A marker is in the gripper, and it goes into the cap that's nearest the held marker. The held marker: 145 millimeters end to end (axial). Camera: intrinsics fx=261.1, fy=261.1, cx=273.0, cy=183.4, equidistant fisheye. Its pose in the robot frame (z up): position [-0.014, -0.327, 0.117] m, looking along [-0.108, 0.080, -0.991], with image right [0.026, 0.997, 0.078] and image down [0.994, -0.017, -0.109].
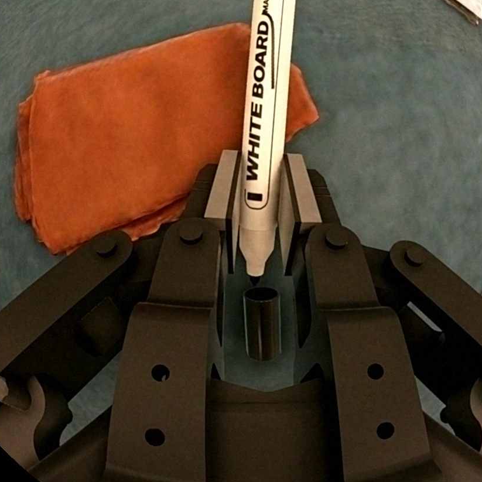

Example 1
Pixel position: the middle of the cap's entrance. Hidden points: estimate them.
(261, 293)
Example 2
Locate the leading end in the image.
(254, 284)
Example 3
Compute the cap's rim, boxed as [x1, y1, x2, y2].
[245, 287, 277, 300]
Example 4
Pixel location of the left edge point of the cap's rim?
(245, 293)
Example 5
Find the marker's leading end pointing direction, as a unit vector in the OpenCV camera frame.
[-0.07, 0.98, 0.19]
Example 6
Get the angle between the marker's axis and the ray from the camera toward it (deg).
57 deg
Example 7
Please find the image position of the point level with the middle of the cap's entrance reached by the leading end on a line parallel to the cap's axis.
(255, 295)
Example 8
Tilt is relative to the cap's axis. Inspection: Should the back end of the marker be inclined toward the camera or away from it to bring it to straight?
The back end should be inclined 10° away from the camera.
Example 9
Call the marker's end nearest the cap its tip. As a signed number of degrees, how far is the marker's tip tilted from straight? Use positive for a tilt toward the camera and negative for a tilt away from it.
-10°
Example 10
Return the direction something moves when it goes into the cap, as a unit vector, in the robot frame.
[0.99, 0.00, -0.12]
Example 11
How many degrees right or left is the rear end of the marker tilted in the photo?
4° right.
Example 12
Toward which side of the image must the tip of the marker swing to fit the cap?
Right
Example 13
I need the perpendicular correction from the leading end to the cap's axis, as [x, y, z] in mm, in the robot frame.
[-0.2, 2.6, -2.1]
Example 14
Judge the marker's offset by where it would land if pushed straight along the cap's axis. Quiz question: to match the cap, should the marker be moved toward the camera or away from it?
Away from it
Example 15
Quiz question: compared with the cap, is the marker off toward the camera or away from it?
Toward it
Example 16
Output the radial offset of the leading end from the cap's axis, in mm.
3.4 mm
